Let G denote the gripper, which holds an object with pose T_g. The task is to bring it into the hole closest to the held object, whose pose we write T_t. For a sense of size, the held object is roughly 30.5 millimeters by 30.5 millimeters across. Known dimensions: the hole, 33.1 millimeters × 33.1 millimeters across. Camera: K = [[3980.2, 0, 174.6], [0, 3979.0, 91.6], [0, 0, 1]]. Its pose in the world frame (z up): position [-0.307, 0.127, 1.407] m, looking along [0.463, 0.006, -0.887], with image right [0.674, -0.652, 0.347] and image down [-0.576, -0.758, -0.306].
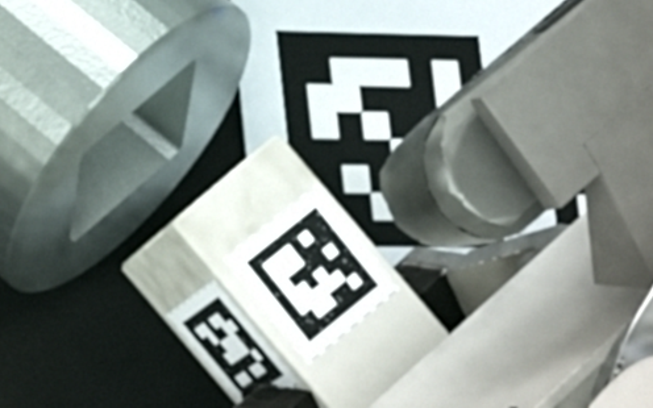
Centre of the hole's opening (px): [132, 152]
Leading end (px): [198, 200]
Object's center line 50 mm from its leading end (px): [366, 398]
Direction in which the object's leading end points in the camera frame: [-0.65, -0.76, 0.03]
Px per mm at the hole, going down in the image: 5.1

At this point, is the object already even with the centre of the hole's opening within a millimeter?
No
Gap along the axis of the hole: 0.0187 m
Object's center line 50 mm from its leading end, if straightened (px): [393, 361]
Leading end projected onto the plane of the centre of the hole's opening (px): [127, 141]

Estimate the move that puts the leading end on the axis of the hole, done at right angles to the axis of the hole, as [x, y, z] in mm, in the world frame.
[2.3, -2.2, -5.9]

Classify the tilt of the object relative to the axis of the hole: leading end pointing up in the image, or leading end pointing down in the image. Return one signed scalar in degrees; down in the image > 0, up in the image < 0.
-10.1

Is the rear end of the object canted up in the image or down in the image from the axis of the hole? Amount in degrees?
Down, 10.1°

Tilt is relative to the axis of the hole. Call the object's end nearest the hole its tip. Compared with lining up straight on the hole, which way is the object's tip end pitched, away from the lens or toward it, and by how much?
Toward the lens, 17.4°

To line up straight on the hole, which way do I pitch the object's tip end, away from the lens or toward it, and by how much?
Away from the lens, 17.4°

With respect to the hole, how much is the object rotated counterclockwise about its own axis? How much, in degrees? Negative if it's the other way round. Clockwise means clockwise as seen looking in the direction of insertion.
-0.7

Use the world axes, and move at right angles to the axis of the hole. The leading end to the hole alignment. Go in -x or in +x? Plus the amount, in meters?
+x, 0.0023 m

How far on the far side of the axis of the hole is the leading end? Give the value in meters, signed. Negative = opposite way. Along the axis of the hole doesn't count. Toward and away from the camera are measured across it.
-0.0066

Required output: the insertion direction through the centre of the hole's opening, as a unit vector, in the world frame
[0.00, 0.93, -0.36]

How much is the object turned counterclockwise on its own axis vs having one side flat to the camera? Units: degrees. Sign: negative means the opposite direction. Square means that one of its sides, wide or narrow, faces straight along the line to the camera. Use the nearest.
-27.4
